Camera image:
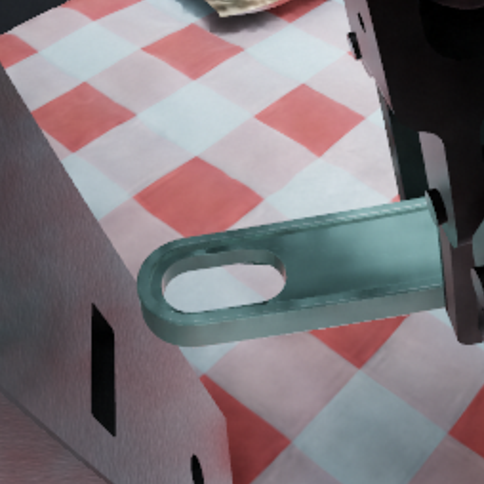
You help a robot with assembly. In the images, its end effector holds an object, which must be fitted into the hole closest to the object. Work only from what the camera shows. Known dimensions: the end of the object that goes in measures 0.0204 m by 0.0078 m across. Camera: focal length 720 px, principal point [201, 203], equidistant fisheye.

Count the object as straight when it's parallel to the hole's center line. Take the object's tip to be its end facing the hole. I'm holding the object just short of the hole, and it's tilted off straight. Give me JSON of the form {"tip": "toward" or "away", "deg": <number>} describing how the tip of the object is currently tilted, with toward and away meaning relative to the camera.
{"tip": "toward", "deg": 13}

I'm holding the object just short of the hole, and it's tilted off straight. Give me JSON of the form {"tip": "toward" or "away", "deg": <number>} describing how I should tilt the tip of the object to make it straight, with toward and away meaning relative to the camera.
{"tip": "away", "deg": 13}

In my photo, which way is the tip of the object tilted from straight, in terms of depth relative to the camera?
Toward the camera

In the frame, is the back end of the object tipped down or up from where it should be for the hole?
down

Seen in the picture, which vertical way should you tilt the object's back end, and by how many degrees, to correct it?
Up, 5°

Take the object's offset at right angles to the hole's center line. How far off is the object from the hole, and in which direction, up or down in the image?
11.2 mm up

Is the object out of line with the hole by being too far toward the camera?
Yes
